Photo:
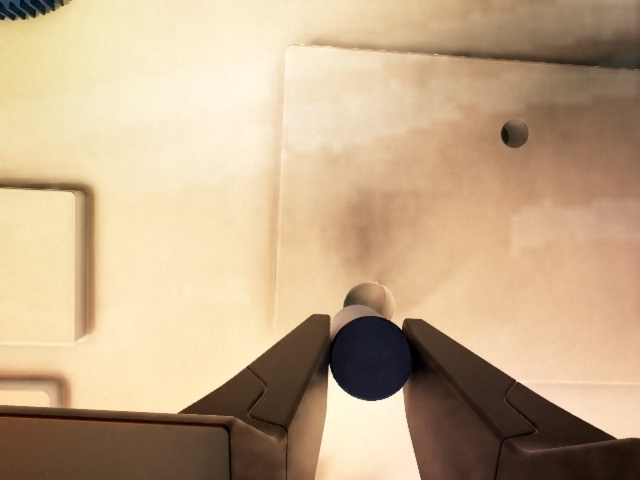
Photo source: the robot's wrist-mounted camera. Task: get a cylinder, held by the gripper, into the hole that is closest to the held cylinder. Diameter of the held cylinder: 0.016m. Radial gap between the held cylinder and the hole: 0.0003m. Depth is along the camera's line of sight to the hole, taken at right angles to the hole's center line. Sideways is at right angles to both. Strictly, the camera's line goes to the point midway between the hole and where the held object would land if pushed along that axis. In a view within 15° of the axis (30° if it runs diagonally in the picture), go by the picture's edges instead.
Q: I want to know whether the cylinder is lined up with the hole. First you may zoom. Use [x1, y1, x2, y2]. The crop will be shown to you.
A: [230, 250, 460, 480]
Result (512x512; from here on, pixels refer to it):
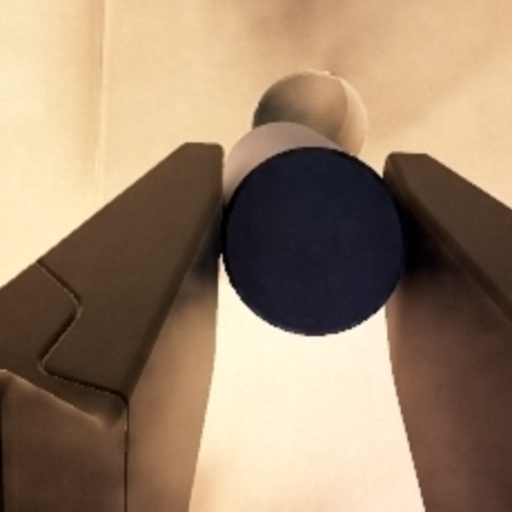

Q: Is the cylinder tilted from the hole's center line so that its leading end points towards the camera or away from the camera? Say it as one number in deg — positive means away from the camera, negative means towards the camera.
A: 12

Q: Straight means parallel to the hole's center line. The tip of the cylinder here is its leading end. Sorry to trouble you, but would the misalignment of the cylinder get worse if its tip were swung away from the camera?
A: Yes
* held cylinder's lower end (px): [282, 183]
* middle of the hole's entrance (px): [309, 127]
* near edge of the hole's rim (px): [280, 79]
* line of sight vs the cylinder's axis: 6°
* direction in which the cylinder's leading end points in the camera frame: [0.02, 0.09, 1.00]
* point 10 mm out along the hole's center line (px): [322, 144]
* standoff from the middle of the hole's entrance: 18.5 mm
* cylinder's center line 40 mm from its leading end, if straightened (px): [345, 306]
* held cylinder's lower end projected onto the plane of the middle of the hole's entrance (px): [264, 147]
